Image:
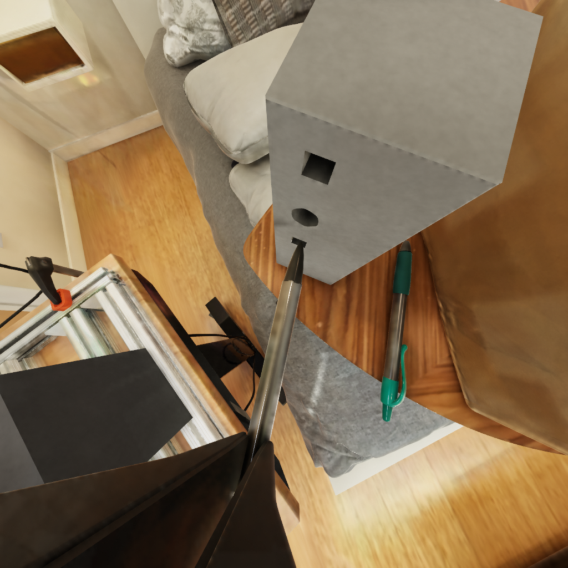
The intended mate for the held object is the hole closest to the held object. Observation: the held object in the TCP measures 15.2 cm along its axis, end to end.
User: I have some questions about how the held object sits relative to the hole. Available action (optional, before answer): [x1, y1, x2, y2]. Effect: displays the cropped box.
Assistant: [200, 170, 340, 310]
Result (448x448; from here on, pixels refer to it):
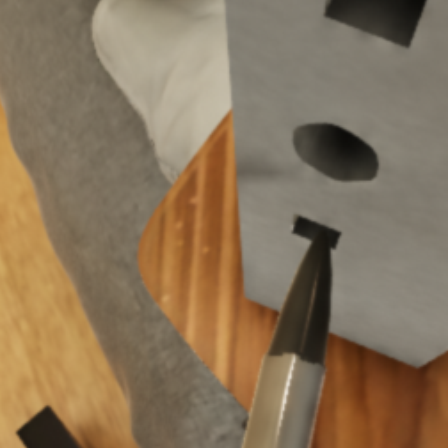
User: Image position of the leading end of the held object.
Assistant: [323, 233]
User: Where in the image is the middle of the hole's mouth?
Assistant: [335, 154]
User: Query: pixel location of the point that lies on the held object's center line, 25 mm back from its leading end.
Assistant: [284, 411]
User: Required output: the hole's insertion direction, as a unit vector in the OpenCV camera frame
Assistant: [0.38, -0.91, 0.16]
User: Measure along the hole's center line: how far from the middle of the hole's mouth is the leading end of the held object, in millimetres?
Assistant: 6.7 mm
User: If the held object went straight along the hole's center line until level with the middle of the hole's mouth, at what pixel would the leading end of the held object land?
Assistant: [341, 190]
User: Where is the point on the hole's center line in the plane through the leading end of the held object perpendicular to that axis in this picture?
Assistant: [314, 201]
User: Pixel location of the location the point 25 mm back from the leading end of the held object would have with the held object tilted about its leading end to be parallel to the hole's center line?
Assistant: [251, 401]
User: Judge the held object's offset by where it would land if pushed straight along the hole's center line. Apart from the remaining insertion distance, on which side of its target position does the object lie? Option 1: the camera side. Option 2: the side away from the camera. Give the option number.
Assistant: 2
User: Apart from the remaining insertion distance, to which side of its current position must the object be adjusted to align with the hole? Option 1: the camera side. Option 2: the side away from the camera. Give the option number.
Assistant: 1
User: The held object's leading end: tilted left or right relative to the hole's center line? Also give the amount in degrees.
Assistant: left, 10 degrees
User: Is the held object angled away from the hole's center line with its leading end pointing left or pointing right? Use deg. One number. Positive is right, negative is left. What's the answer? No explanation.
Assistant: -10
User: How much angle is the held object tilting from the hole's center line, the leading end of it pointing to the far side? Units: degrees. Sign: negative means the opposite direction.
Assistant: 3
